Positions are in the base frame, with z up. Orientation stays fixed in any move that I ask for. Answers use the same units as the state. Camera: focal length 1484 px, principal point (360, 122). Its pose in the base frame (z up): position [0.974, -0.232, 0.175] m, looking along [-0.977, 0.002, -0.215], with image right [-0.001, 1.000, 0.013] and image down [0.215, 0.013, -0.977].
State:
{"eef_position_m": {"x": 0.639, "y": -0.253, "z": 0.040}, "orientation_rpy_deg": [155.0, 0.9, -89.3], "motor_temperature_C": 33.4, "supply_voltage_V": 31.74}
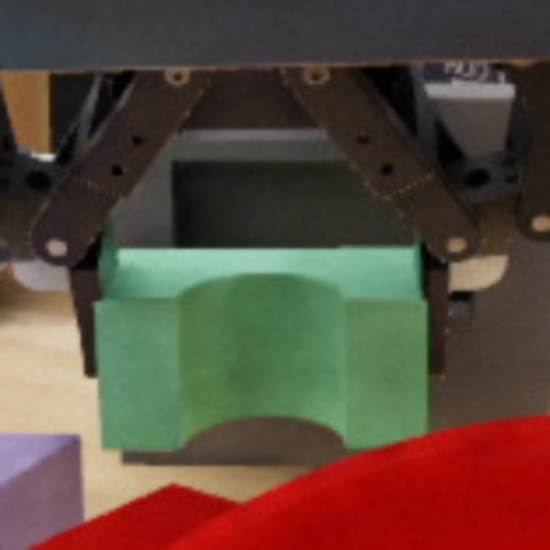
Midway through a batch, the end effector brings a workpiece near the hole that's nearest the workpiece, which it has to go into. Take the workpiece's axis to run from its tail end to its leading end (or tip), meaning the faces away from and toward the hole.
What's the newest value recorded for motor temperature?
33.4 C
